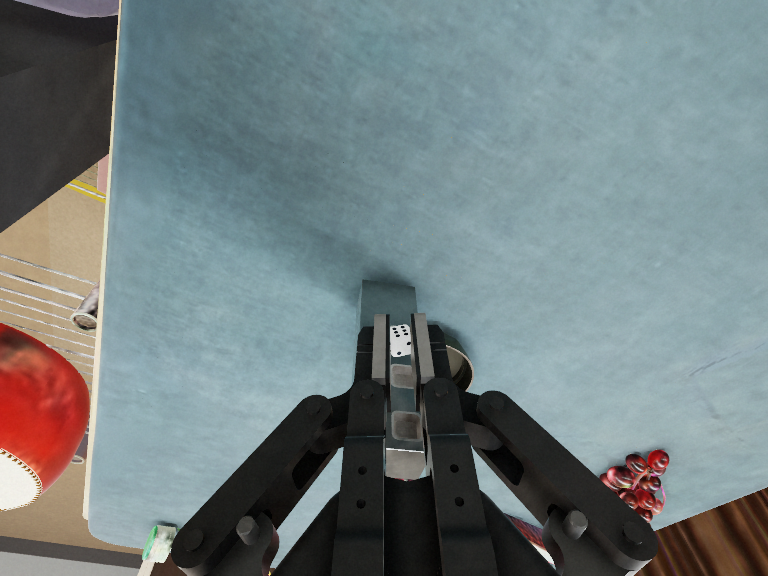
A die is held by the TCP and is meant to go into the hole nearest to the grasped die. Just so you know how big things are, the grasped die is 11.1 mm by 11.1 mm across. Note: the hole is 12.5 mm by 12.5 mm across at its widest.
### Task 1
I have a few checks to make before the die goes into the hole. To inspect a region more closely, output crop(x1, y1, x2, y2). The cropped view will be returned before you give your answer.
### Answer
crop(360, 310, 460, 410)
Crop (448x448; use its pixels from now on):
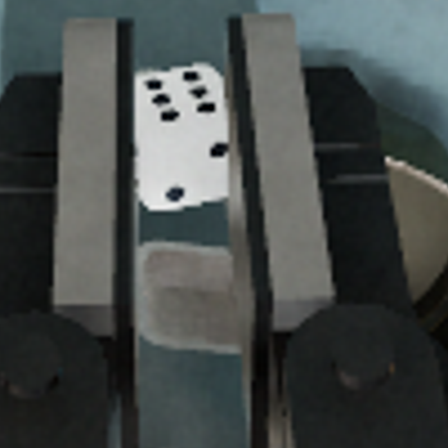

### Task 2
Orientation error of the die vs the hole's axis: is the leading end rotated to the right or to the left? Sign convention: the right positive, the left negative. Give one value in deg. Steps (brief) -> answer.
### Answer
Leading end at (181, 177)
10 mm back along its center line: (180, 103)
If it were straight, that would be at (202, 113)
The difference has a component of 24.3 px to the left
At about 9.92 px/mm, that's 24.3 / 9.92 = 2.4 mm
Its back end leans asin(2.4 / 10) = 14° that way, so its leading end points to the right
=> +14

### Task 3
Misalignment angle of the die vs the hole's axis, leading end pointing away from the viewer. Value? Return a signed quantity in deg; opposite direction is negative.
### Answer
-3

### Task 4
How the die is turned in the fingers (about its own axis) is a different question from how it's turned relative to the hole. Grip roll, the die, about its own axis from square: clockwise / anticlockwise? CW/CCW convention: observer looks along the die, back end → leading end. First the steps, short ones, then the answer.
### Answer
Across its leading end, its midline runs from (132, 188) to (229, 167)
Square in the fingers, that would run from (130, 179) to (232, 176)
So it's rolled about 15° anticlockwise
=> anticlockwise

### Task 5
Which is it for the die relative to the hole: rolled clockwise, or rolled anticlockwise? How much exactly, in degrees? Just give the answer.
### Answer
14 degrees anticlockwise

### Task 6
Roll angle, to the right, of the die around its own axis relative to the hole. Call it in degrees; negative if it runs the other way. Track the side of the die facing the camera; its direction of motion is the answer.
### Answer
+14

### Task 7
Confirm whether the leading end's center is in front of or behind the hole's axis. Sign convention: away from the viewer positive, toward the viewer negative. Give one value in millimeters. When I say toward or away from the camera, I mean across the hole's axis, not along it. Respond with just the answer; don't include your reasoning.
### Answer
-4.3

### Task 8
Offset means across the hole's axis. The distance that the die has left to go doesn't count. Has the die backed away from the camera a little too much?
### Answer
No

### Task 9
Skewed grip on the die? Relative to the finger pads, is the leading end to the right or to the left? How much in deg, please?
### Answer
0 degrees
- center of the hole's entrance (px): (199, 296)
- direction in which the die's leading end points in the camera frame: [0.03, 0.83, 0.55]
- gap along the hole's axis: 22.1 mm
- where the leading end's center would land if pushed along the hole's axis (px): (139, 306)
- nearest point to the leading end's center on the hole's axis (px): (245, 168)
